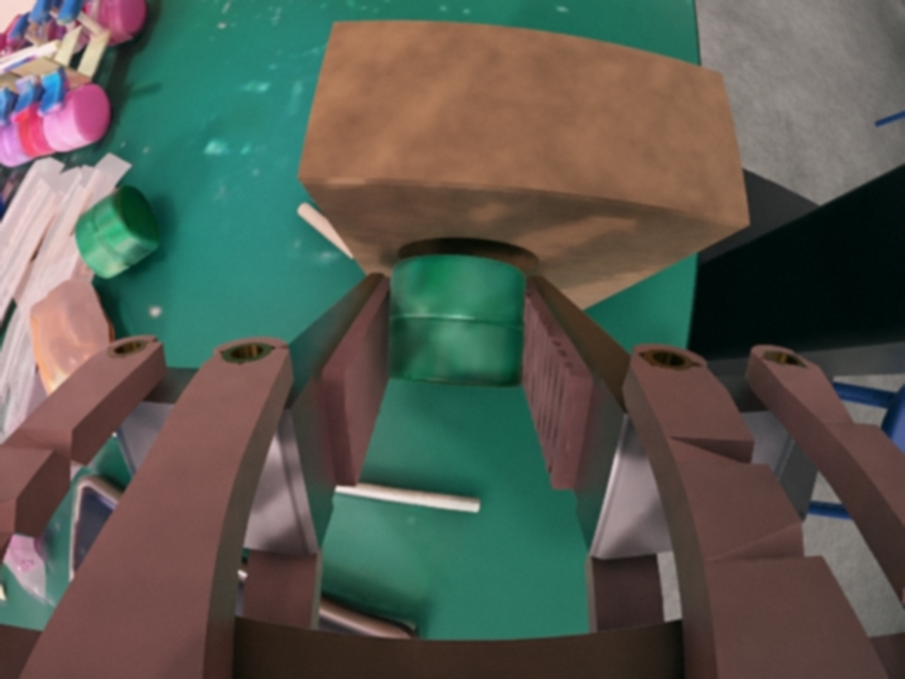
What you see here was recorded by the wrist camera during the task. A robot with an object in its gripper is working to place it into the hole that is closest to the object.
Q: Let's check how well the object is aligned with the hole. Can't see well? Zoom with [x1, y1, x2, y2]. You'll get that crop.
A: [280, 120, 580, 420]
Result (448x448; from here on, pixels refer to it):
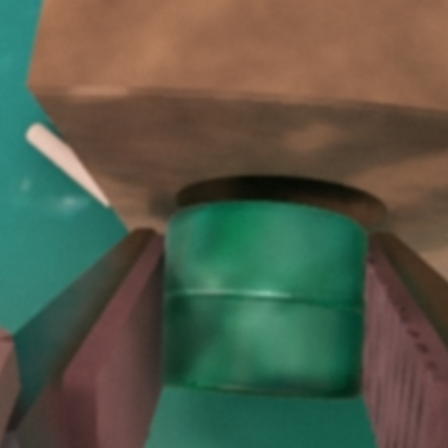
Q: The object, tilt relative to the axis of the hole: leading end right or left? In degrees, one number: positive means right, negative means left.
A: 0
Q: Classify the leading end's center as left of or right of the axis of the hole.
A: left
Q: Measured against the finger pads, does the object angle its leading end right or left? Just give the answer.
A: right
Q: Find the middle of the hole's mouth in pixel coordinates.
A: (281, 207)
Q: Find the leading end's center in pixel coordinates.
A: (268, 225)
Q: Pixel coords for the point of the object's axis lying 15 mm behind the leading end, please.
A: (261, 319)
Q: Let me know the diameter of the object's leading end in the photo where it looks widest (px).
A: 200
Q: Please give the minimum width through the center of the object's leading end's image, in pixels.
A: 46
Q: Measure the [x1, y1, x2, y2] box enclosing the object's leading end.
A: [168, 197, 367, 245]
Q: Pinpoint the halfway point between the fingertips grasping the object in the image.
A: (263, 291)
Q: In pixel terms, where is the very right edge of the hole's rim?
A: (386, 215)
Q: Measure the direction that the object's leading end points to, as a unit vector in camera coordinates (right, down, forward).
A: [0.07, -0.99, 0.08]
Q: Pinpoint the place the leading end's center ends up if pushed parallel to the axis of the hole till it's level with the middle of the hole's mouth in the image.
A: (269, 207)
